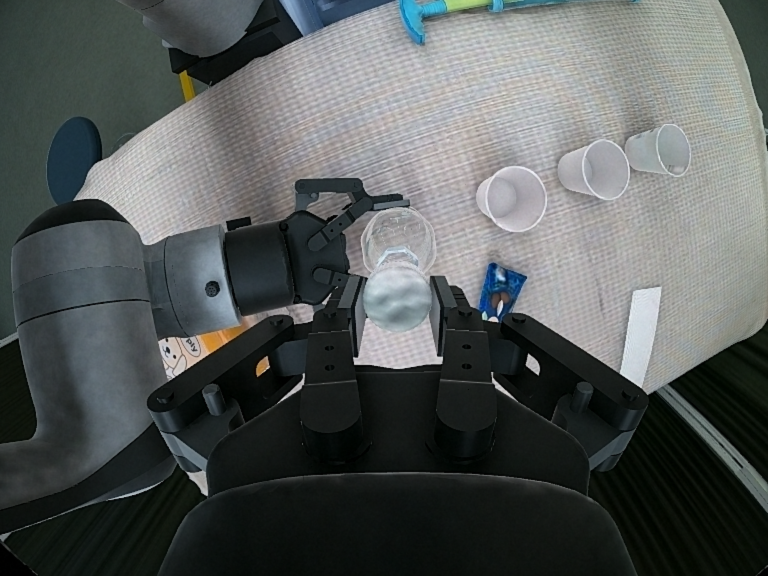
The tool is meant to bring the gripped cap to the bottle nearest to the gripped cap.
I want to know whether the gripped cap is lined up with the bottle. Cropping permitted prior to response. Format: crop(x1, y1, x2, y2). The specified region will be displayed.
crop(340, 230, 450, 340)
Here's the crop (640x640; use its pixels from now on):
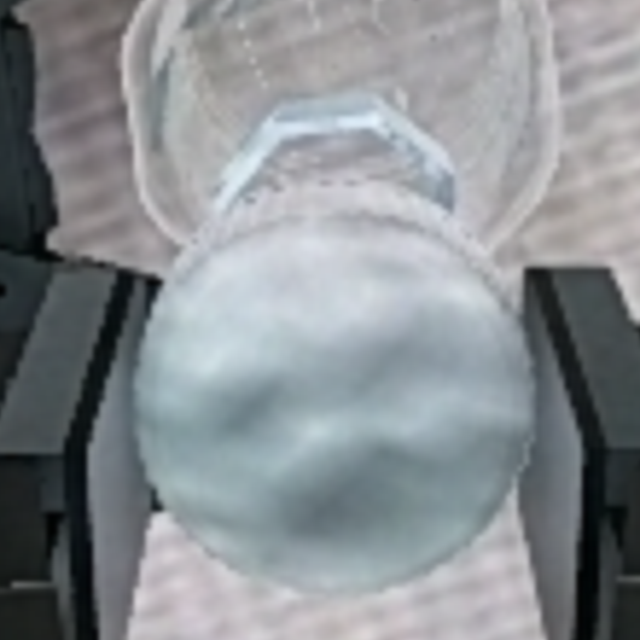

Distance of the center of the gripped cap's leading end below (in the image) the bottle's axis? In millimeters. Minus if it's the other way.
2.8

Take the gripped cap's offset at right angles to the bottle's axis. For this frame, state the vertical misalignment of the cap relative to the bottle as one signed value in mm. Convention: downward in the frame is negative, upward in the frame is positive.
-2.8 mm

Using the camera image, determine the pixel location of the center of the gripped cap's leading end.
(333, 355)

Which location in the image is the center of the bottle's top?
(337, 236)

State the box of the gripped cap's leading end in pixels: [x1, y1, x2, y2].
[149, 173, 517, 529]

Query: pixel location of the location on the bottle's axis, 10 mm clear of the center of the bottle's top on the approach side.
(336, 259)

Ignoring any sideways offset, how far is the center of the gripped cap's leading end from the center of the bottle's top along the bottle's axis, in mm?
Unclear from nearly end-on: about 15 to 36 mm. A side view would help.

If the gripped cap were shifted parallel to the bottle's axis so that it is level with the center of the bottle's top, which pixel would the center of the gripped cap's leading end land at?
(337, 263)

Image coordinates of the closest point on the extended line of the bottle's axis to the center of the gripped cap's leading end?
(334, 324)

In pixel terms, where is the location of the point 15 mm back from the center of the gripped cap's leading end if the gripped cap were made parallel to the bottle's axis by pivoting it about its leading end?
(331, 410)
